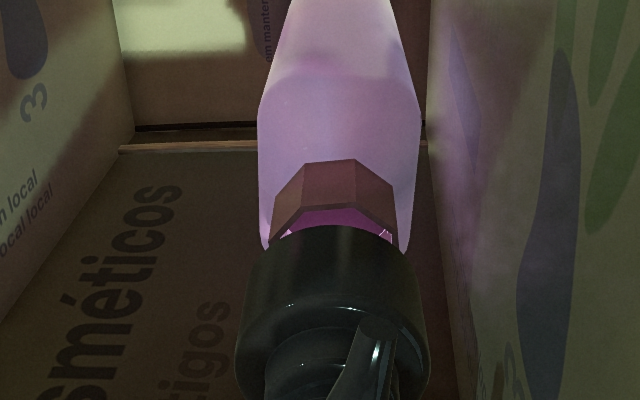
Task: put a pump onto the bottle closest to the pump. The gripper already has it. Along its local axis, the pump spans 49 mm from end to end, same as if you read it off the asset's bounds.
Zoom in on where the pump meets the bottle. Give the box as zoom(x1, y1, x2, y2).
zoom(130, 100, 430, 400)
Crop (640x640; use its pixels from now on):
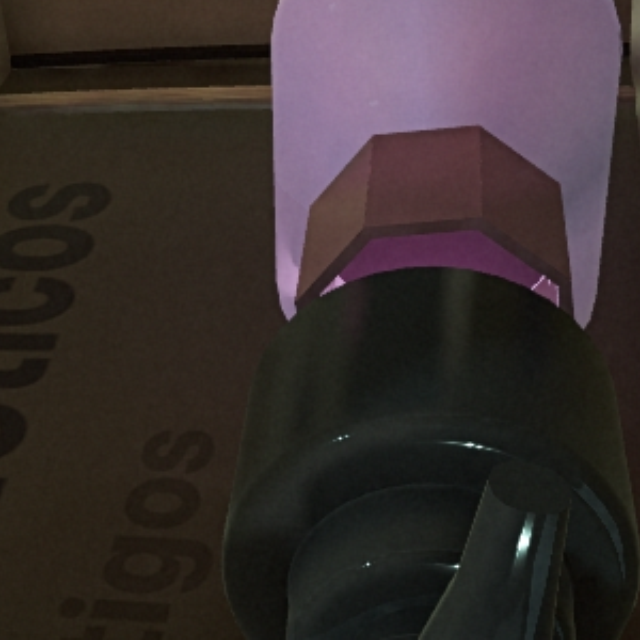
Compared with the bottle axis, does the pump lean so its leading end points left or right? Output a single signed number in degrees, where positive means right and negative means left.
0
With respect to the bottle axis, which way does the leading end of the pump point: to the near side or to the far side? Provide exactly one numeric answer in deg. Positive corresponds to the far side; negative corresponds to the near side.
0
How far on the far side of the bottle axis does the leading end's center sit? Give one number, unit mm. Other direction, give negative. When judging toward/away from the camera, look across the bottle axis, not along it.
1.7
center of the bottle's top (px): (437, 339)
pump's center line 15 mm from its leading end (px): (431, 529)
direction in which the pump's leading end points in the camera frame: [0.02, -0.51, 0.86]
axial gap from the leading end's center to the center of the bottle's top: 11.1 mm
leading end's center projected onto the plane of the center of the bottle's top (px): (433, 353)
